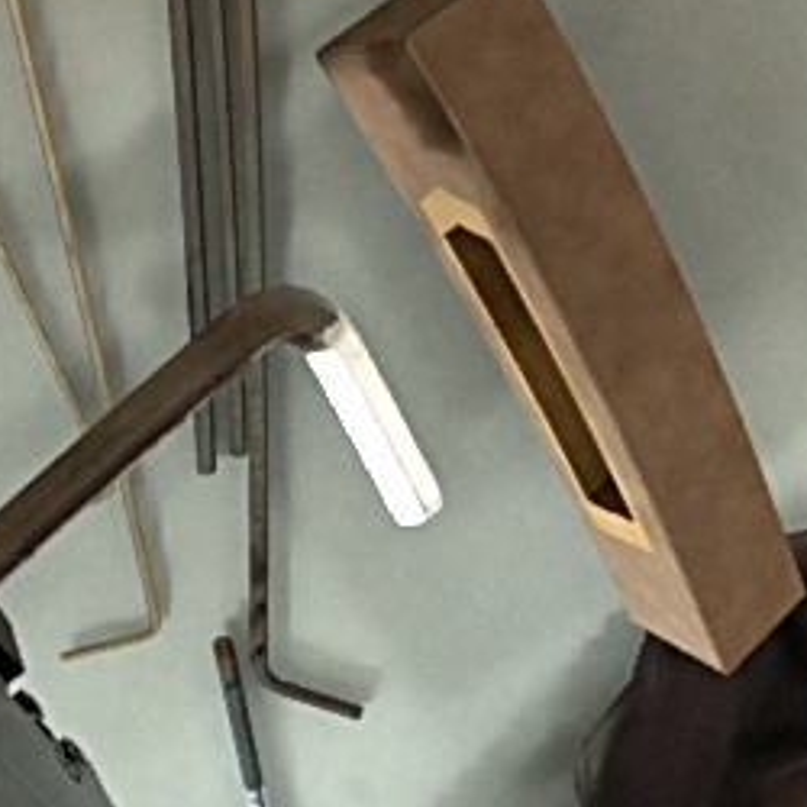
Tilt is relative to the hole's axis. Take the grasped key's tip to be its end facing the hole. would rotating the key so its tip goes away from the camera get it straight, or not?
no
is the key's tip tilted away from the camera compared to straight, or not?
yes
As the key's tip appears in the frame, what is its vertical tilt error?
Tip tilted up
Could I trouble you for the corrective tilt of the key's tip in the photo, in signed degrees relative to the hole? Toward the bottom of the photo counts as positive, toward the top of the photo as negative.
+2°
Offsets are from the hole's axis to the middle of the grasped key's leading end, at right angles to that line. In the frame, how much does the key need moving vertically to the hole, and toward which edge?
16.6 mm, toward the bottom edge
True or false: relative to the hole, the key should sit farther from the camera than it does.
False
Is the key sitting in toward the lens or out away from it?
out
